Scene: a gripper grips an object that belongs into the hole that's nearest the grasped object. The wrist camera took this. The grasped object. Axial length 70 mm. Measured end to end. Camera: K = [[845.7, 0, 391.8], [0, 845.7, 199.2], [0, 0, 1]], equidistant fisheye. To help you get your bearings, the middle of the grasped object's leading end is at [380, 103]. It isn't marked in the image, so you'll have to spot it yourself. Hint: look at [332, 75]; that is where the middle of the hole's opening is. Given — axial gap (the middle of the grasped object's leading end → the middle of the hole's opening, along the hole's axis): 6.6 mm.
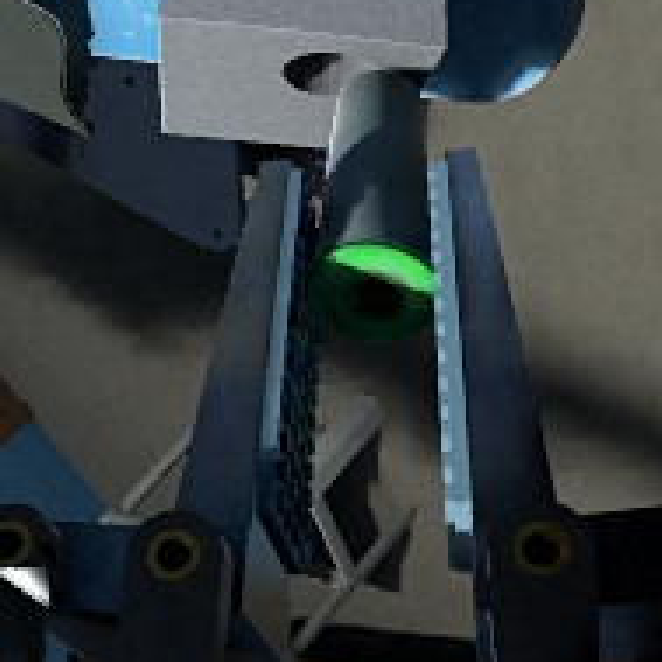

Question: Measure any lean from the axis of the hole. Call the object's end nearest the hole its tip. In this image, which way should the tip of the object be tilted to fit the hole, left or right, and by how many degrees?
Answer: Left, 2 degrees

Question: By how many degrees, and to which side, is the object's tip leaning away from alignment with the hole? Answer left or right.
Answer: 2 degrees, right

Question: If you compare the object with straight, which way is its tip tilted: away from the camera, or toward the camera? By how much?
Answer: Away from the camera, 39 degrees

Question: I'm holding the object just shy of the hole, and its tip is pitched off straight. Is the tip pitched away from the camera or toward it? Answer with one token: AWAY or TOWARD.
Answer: AWAY

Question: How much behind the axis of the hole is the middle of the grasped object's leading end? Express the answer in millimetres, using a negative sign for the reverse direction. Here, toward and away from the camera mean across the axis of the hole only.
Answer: 0

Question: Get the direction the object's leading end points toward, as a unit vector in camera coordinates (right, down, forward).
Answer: [0.01, -0.53, 0.85]

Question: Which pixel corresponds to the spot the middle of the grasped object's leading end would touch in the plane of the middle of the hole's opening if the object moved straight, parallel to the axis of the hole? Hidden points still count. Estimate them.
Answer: [380, 77]
